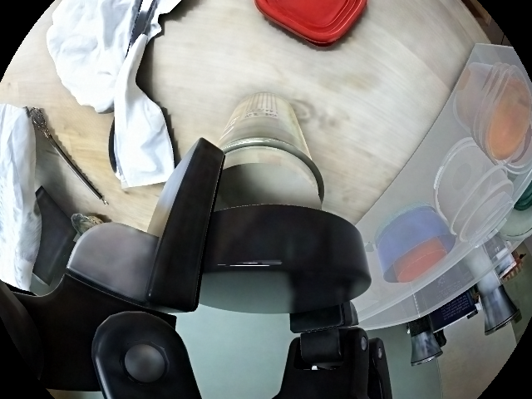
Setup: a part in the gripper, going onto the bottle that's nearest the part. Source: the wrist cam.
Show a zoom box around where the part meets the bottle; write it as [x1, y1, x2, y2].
[150, 80, 400, 330]
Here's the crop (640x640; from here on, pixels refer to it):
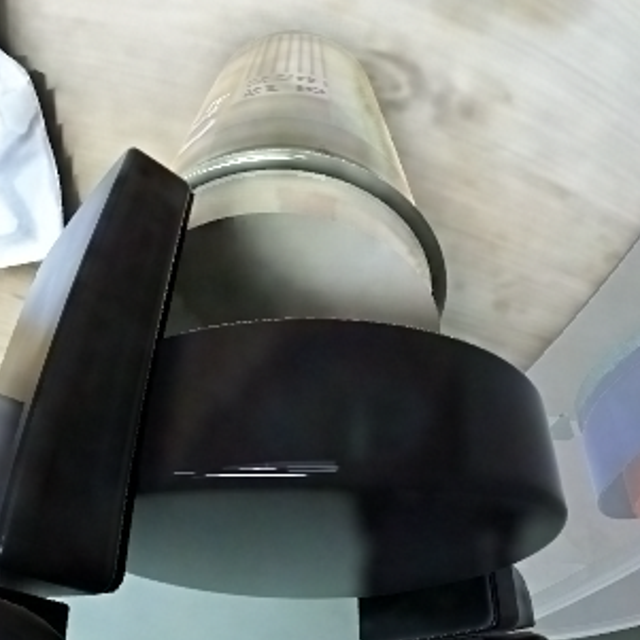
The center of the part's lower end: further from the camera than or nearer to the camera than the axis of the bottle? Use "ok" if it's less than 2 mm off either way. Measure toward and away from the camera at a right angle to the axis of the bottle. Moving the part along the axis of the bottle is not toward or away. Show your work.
Leading end at [308, 463], bottle at [277, 353]
Gap along the axis ≈ 19.8 mm
Pushed straight on, it lands at [308, 332]
Its miss has a component of 21.2 px nearer to the camera
Scale that way ≈ 5.18 px/mm
Offset = 21.2 / 5.18 = 4.1 mm
Final answer: nearer
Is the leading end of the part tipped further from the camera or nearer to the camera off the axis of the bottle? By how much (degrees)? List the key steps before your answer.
If it were straight, the part would be seen about 59° from end-on
It's seen about 67° from end-on
Its rear end leans 67 - 59 = 8° further from the camera, so its leading end points nearer to the camera
Final answer: 8° nearer
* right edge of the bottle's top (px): [437, 356]
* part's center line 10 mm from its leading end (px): [308, 554]
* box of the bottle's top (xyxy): [116, 210, 438, 443]
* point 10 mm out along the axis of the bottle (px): [274, 411]
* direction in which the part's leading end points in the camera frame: [0.01, -0.76, 0.65]
